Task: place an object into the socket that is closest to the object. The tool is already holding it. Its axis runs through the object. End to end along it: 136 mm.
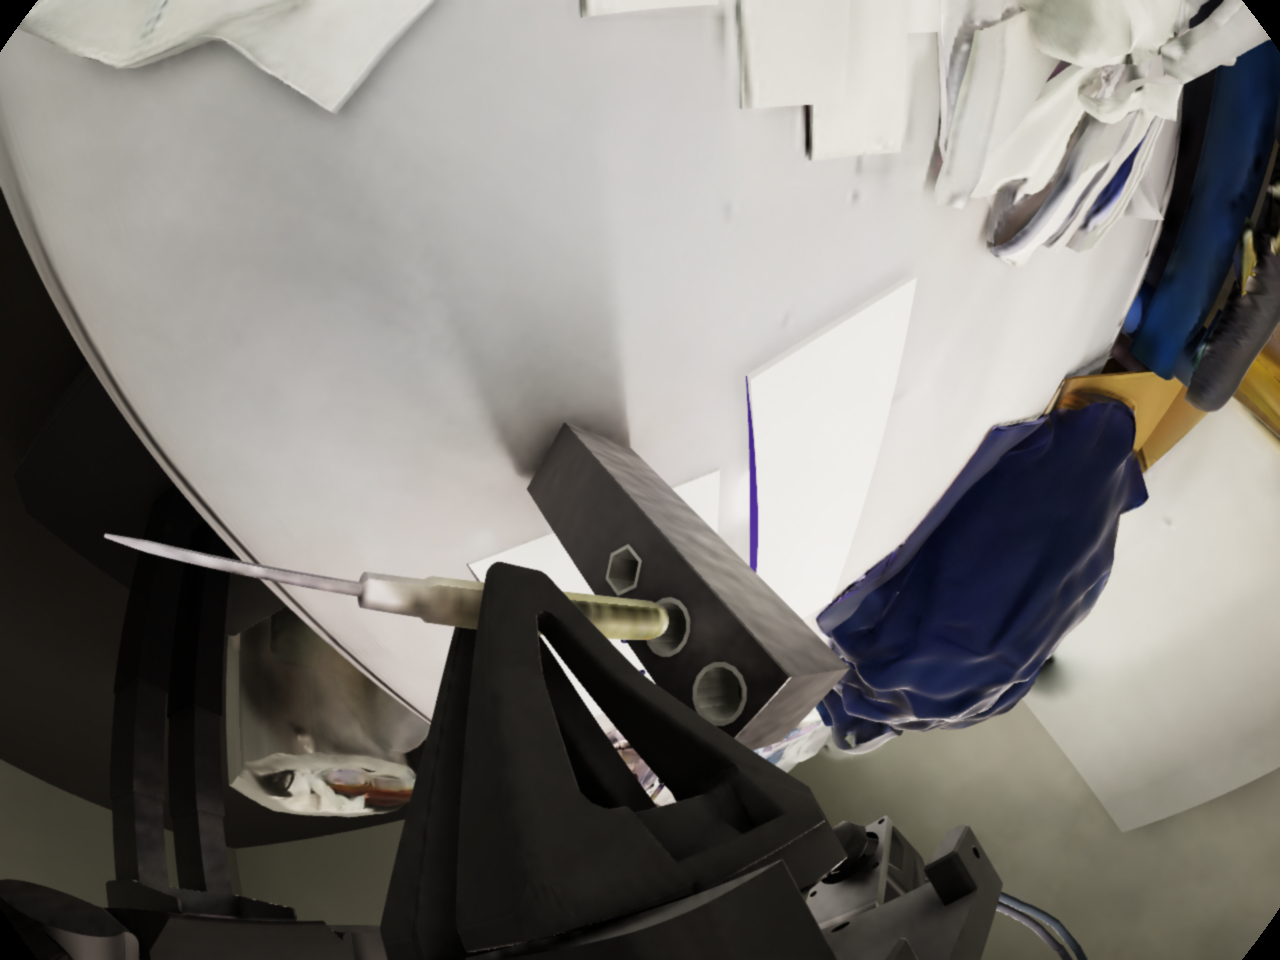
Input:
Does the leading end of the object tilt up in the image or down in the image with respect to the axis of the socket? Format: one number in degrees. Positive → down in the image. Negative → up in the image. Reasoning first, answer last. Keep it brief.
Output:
Leading end at (659, 621)
50 mm back along its center line: (517, 610)
If it were straight, that would be at (511, 607)
The difference has a component of 1.8 px down in the image
At about 4.38 px/mm, that's 1.8 / 4.38 = 0.4 mm
Its back end leans asin(0.4 / 50) = 0° that way
=> 0
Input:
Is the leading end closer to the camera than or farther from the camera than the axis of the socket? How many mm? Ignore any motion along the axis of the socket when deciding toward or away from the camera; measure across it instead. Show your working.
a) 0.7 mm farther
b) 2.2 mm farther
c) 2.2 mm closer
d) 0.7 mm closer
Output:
Leading end at (659, 621), socket at (666, 627)
Gap along the axis ≈ 5.7 mm
Pushed straight in, it lands at (672, 622)
Its miss has a component of 5.5 px closer to the camera
Scale that way ≈ 2.52 px/mm
Offset = 5.5 / 2.52 = 2.2 mm
=> c
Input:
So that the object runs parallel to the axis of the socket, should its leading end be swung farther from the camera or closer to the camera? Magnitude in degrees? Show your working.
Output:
If it were straight, the object would be seen about 42° from end-on
It's seen about 39° from end-on
Its back end leans 42 - 39 = 3° closer to the camera, so its leading end points farther from the camera
=> 3 degrees closer
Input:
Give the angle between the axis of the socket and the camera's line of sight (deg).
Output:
42
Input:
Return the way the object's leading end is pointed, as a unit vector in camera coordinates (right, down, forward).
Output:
[0.66, 0.24, 0.71]
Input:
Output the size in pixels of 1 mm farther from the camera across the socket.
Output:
2.5
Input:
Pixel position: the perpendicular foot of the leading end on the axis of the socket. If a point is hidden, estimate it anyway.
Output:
(653, 626)
